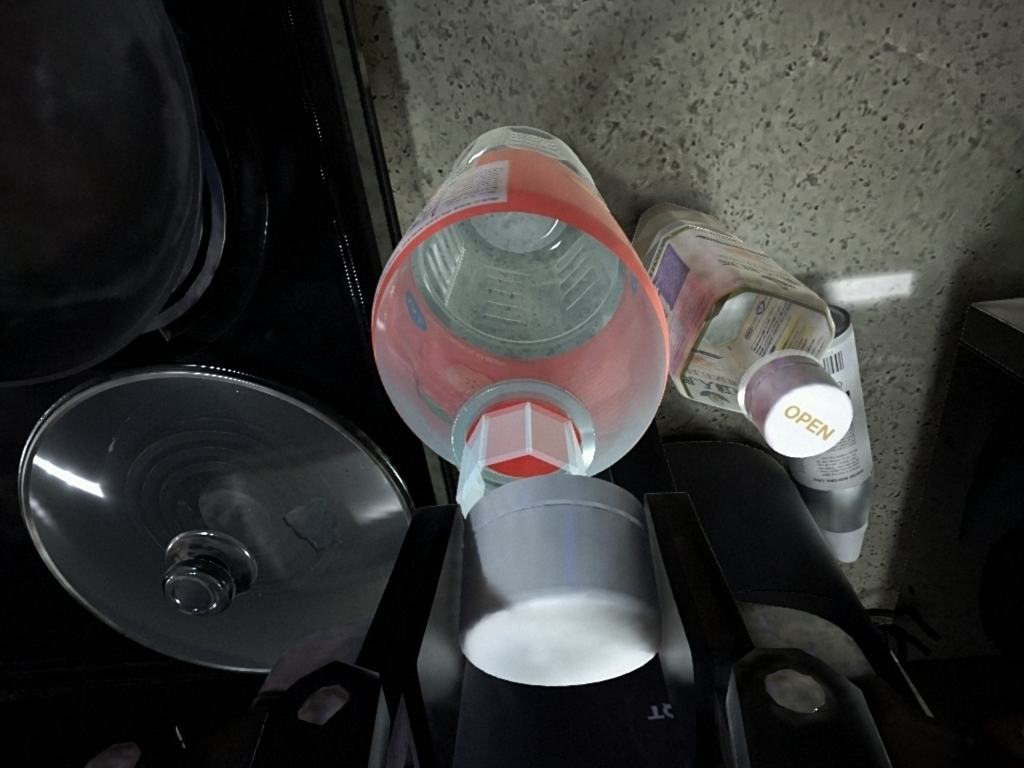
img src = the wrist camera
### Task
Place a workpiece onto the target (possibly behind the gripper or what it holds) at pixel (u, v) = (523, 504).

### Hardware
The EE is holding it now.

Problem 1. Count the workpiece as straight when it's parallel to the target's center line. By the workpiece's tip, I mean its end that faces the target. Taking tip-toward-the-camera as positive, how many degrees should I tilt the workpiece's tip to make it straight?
-15 degrees
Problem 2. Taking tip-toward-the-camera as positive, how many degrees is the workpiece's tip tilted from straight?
15 degrees
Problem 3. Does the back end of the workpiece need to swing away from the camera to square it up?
No
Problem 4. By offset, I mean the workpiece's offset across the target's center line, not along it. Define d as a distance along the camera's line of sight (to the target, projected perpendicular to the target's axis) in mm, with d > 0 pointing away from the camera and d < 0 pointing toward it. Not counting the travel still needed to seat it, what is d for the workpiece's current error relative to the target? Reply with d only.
-4
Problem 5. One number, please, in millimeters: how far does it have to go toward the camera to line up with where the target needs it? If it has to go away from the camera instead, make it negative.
-4 mm
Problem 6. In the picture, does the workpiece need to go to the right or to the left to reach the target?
It needs to go to the left.
